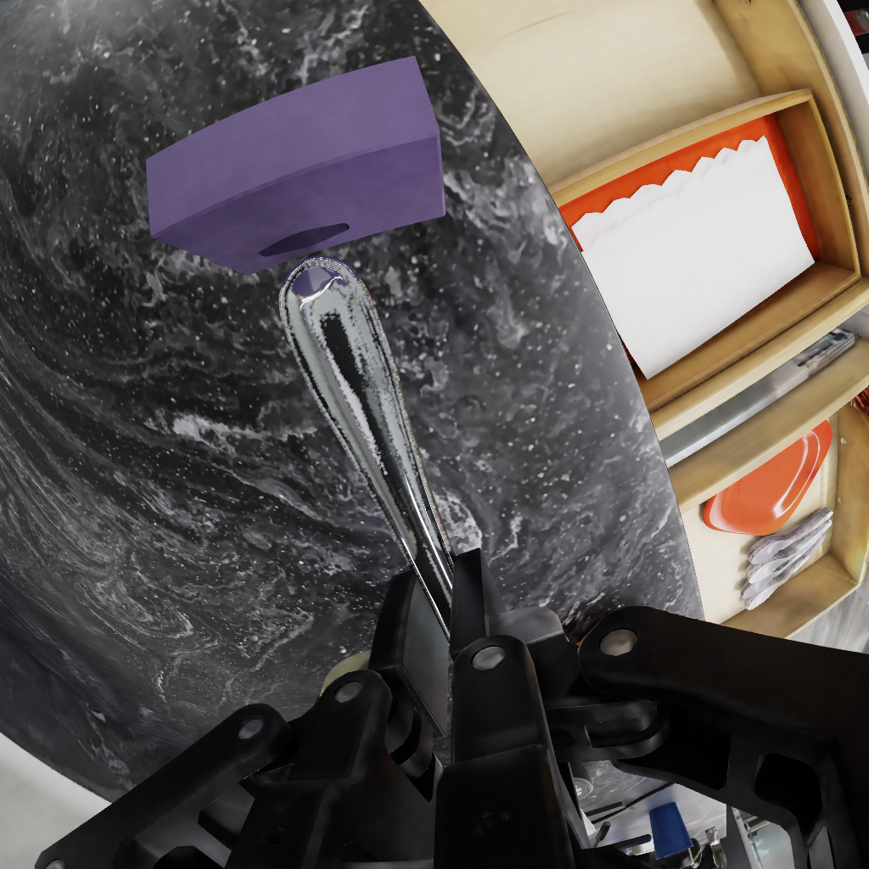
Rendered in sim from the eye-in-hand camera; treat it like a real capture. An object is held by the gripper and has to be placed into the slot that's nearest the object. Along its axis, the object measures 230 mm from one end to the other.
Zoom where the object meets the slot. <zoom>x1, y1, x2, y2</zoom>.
<zoom>50, 110, 540, 600</zoom>
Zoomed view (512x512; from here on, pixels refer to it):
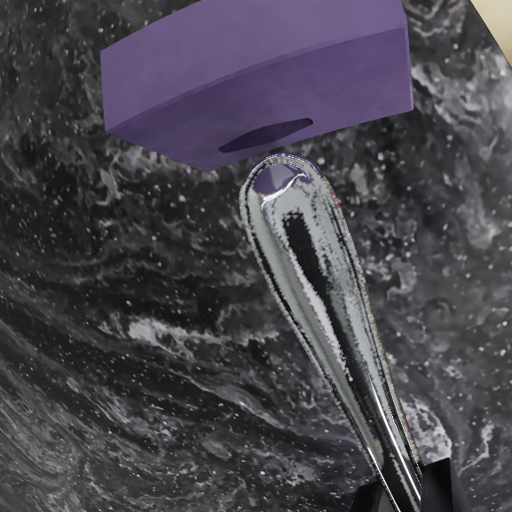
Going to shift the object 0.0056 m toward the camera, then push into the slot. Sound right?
No. That move goes the wrong way. Tilt the object's tail end 9° left, pivoting on its leading end. Move the object 0.0056 m away from the camera. Then push it straight in.
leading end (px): (267, 156)
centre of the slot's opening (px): (264, 135)
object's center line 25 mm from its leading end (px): (310, 265)
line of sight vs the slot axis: 69°
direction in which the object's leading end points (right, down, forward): [-0.38, -0.91, -0.16]
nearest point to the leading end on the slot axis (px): (270, 163)
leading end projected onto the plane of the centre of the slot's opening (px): (261, 127)
